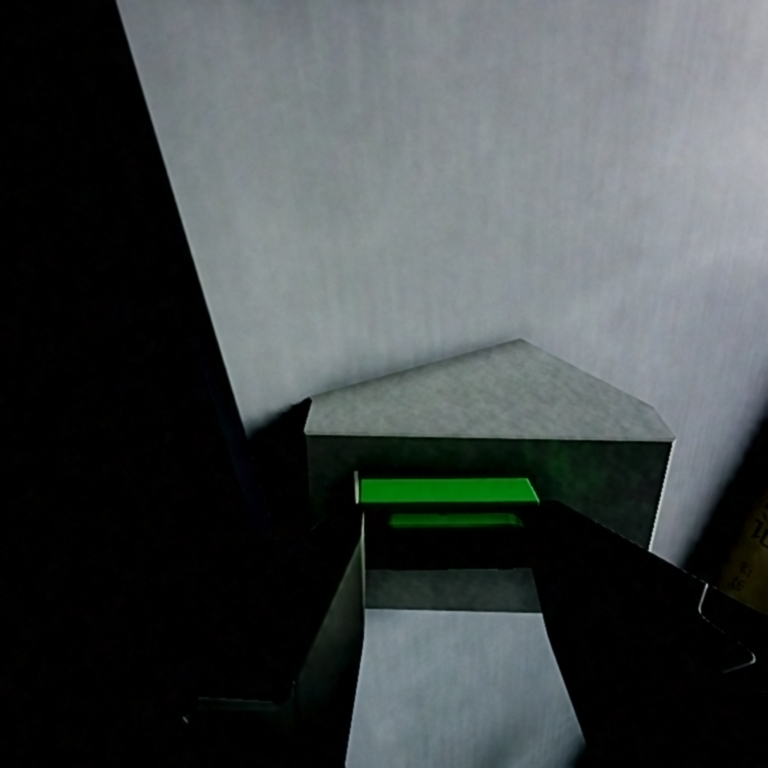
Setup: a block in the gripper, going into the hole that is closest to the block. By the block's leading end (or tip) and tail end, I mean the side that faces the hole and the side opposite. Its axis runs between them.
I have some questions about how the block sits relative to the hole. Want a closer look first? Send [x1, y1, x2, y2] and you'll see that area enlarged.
[210, 300, 580, 670]
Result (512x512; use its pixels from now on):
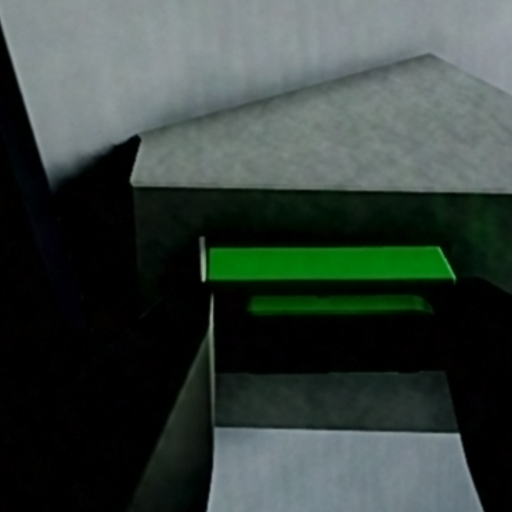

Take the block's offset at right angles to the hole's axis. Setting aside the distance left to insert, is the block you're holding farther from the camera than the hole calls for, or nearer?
Nearer

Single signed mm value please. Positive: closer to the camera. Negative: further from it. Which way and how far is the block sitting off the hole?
5.4

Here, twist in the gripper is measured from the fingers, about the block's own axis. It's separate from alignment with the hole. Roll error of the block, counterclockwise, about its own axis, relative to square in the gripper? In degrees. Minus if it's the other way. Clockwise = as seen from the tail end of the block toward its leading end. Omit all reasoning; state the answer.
-0.5

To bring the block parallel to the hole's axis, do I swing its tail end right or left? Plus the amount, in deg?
3.0° left

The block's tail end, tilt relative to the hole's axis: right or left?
right

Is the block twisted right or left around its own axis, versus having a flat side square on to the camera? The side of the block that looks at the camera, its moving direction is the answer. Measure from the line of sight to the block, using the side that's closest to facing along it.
right

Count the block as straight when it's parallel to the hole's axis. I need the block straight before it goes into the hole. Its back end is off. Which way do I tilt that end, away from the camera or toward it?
Away from the camera.

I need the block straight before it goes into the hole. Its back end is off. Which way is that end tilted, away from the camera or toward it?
Toward the camera.

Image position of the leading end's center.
x=324, y=290

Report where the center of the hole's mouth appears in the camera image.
x=324, y=293

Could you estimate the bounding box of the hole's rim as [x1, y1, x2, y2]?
[199, 236, 455, 347]

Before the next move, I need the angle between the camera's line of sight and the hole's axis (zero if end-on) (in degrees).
36.7

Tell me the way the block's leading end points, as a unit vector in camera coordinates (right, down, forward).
[-0.01, -0.33, 0.94]

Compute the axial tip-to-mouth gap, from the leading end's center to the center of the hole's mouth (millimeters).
6.7

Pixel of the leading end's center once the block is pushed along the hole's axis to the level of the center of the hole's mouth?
x=321, y=260
